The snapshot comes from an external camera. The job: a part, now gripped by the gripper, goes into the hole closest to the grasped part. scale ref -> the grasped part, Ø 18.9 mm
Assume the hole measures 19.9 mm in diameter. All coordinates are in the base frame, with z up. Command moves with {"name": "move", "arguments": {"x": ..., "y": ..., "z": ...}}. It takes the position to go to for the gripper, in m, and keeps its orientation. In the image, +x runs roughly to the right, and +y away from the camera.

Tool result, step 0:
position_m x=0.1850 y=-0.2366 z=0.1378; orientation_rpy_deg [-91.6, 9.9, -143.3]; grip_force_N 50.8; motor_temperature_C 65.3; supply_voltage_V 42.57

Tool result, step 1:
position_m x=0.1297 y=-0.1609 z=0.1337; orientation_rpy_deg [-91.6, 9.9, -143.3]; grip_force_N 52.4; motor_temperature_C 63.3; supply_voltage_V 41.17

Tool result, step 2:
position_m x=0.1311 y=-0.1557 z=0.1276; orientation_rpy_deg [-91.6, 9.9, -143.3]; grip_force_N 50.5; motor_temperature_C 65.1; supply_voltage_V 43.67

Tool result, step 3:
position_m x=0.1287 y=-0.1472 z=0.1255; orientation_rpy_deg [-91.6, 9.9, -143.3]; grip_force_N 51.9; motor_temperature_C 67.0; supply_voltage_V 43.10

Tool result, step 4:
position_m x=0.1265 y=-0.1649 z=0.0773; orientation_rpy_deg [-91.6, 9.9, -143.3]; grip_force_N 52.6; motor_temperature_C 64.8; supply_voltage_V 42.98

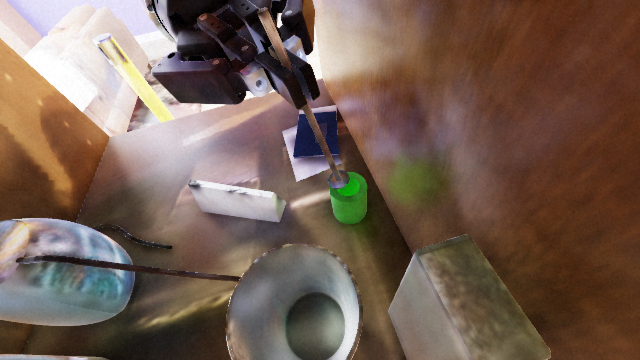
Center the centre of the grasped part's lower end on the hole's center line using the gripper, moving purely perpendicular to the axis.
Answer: {"name": "move", "arguments": {"x": 0.1336, "y": -0.1690, "z": 0.0773}}
